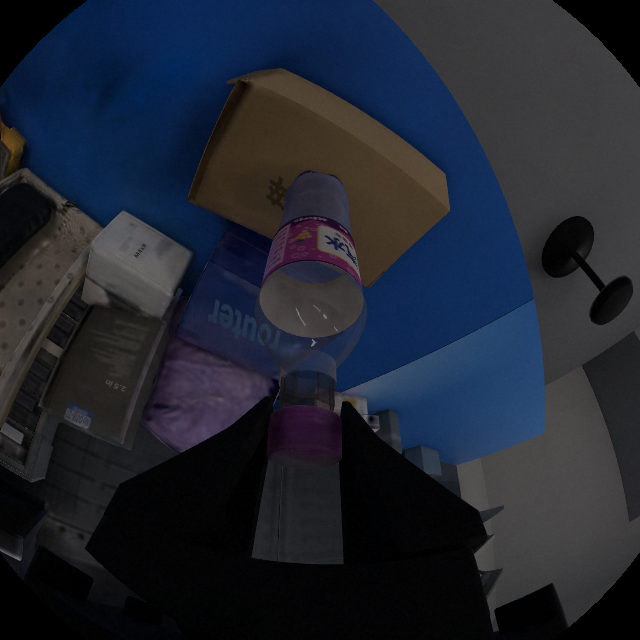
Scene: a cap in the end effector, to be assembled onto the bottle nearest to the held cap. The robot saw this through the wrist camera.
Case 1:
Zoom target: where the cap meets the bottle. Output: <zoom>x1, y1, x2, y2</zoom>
<zoom>250, 370, 360, 480</zoom>
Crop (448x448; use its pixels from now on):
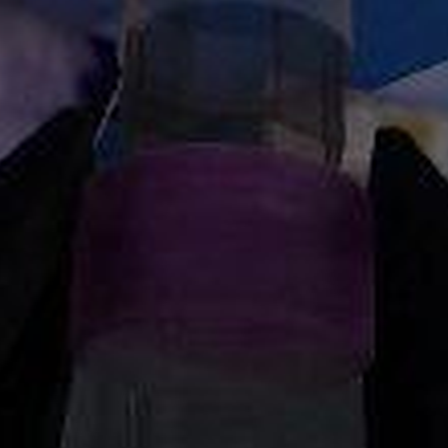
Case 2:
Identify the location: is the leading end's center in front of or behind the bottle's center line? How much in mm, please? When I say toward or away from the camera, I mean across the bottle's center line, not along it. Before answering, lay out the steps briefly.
Leading end at [226, 211], bottle at [231, 160]
Gap along the axis ≈ 6.0 mm
Pushed straight on, it lands at [228, 159]
Its miss has a component of 1.1 px toward the viewer
Scale that way ≈ 3.69 px/mm
Offset = 1.1 / 3.69 = 0.3 mm
So: 0.3 mm in front
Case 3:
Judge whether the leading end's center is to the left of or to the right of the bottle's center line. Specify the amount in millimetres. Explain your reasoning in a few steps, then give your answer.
Leading end at [226, 211], bottle at [231, 160]
Gap along the axis ≈ 6.0 mm
Pushed straight on, it lands at [228, 159]
Its miss has a component of 2.9 px to the left
Scale that way ≈ 9.57 px/mm
Offset = 2.9 / 9.57 = 0.3 mm
So: 0.3 mm left
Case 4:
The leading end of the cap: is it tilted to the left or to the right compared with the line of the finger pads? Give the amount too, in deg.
2° left
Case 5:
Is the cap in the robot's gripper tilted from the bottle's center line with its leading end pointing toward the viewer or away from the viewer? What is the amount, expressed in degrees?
5° away
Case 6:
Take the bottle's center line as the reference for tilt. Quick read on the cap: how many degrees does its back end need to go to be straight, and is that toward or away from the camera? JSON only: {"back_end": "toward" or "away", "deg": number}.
{"back_end": "away", "deg": 5}
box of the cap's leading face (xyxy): [78, 141, 374, 267]
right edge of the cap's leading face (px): [373, 215]
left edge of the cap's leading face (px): [79, 203]
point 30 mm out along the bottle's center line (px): [222, 441]
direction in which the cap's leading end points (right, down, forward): [0.01, -0.68, 0.73]
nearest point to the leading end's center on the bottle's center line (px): [229, 213]
